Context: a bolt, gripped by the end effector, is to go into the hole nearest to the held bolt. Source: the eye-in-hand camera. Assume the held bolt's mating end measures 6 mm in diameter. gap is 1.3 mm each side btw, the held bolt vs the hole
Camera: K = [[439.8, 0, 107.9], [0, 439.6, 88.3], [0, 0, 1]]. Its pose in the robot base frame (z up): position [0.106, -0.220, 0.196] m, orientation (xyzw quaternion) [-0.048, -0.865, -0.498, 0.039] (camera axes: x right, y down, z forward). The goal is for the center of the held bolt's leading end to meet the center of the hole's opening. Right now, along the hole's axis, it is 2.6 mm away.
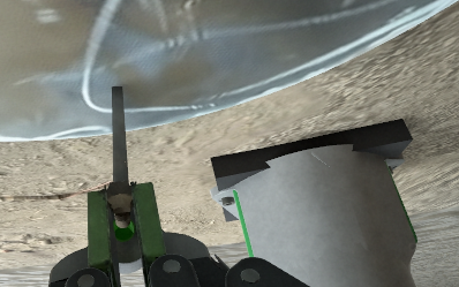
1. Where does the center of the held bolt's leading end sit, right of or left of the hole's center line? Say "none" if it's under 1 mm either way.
none
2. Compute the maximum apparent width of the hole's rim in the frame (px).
22 px
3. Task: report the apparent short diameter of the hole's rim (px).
22 px
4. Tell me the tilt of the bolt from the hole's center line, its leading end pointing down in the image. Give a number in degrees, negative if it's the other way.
8
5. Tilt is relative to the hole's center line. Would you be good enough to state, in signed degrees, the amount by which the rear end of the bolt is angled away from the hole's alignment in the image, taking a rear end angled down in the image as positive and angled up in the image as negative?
-8°
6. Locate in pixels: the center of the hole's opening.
(122, 228)
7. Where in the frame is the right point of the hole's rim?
(133, 228)
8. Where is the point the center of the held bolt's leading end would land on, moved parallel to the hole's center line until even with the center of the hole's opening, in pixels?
(123, 222)
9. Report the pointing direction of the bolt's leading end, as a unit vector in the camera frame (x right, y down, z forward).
[0.07, 0.62, 0.78]
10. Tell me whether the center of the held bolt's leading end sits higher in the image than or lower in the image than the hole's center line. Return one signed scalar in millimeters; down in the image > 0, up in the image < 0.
-2
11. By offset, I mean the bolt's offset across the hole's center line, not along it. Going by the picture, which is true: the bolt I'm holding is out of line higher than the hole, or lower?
higher
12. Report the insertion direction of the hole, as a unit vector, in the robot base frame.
[0.00, 1.00, 0.00]
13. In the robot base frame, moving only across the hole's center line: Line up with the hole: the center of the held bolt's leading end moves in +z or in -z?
+z
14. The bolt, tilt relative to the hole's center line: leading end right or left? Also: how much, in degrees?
right, 2 degrees
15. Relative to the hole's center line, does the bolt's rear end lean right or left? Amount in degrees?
left, 2 degrees
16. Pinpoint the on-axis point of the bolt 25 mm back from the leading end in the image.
(119, 193)
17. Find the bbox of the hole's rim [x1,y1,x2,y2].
[112, 217, 133, 240]
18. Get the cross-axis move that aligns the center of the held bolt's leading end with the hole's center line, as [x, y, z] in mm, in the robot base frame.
[0.4, 0.0, 2.3]
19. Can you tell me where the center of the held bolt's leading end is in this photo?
(123, 221)
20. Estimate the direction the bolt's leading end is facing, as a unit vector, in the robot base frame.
[-0.01, 0.99, 0.14]
